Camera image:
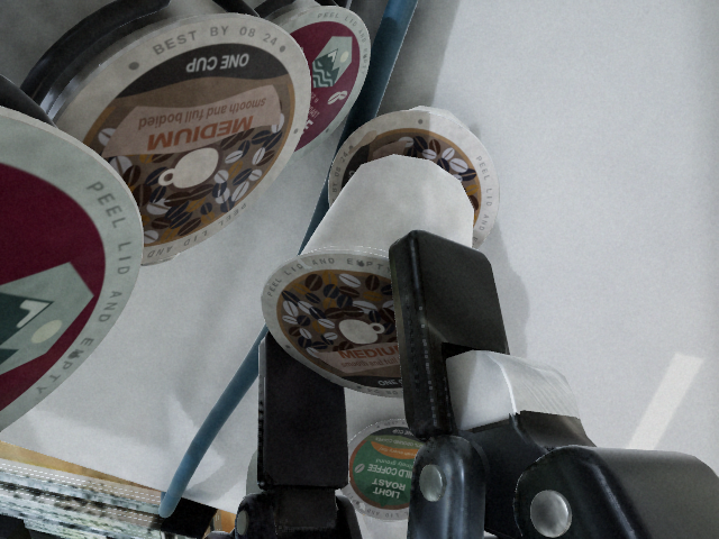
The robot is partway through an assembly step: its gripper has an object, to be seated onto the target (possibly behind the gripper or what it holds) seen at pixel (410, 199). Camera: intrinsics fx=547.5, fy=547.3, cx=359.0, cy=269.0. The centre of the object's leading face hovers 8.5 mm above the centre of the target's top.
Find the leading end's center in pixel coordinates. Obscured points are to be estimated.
(407, 209)

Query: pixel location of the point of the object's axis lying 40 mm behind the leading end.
(371, 318)

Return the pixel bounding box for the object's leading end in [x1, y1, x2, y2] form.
[344, 154, 472, 257]

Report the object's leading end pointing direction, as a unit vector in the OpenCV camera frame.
[0.26, -0.70, 0.67]

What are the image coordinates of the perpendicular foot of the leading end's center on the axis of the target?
(407, 209)

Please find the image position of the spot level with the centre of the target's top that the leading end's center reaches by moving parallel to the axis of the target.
(410, 199)

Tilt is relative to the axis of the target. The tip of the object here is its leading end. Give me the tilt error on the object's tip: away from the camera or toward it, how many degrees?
Toward the camera, 19°

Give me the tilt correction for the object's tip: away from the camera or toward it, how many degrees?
Away from the camera, 19°
